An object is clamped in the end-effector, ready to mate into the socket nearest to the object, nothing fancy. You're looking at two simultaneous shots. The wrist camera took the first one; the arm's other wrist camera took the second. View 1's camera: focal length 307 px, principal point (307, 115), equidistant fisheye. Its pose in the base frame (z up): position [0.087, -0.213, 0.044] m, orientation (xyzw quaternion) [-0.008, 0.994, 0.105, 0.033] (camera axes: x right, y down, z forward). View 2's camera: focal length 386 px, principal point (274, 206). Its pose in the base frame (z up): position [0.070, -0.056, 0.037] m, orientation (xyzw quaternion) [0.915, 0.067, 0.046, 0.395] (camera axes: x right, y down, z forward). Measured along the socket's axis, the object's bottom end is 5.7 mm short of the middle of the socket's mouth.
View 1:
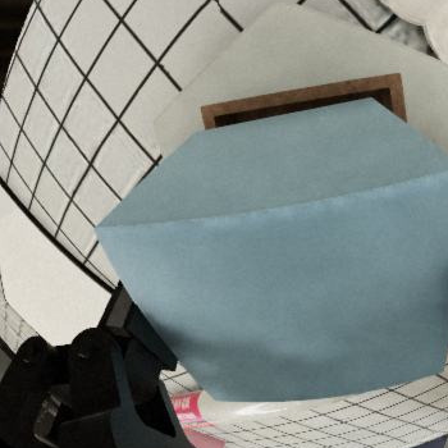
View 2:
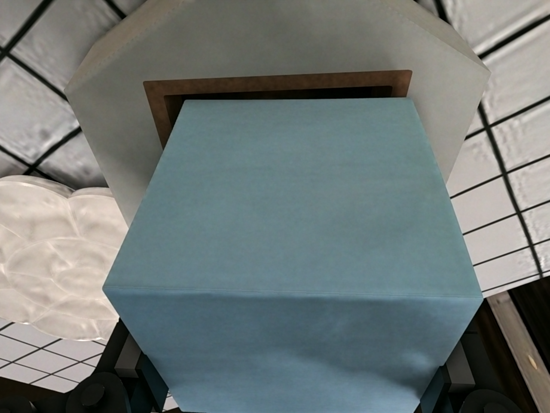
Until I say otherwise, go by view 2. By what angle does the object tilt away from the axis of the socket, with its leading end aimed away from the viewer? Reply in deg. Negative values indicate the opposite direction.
+2
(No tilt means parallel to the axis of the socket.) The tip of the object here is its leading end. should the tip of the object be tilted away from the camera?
no
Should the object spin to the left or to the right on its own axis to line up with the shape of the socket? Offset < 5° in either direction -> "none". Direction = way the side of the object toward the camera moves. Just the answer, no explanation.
none
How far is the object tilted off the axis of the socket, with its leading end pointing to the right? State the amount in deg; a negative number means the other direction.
+5
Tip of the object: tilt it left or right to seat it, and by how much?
Left by 5°
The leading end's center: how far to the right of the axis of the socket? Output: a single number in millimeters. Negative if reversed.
+6.1
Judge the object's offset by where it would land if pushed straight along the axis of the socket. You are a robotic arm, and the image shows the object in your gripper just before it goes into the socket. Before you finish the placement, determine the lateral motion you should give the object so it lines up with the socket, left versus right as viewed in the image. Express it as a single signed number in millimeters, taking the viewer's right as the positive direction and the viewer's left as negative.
-6.1 mm
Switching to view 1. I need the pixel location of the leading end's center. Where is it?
(299, 195)
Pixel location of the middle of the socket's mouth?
(313, 185)
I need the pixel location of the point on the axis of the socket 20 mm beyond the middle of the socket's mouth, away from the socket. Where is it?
(311, 208)
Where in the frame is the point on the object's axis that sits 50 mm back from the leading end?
(301, 278)
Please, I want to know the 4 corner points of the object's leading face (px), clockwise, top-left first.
(194, 131), (372, 96), (389, 244), (241, 269)
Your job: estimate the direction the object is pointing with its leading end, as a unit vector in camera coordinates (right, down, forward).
[-0.03, -0.22, 0.97]
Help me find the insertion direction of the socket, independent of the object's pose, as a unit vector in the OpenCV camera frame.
[0.07, -0.21, 0.98]
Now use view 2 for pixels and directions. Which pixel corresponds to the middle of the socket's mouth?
(280, 174)
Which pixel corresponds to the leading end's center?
(296, 182)
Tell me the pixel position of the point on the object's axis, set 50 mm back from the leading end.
(291, 296)
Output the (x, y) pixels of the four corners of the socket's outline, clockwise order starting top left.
(162, 94), (392, 85), (361, 230), (200, 237)
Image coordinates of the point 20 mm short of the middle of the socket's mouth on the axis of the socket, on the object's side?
(282, 212)
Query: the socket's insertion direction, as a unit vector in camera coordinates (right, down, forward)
[-0.03, -0.73, 0.68]
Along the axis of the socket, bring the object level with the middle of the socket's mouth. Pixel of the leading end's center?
(295, 172)
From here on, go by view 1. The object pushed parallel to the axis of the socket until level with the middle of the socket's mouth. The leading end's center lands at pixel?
(300, 190)
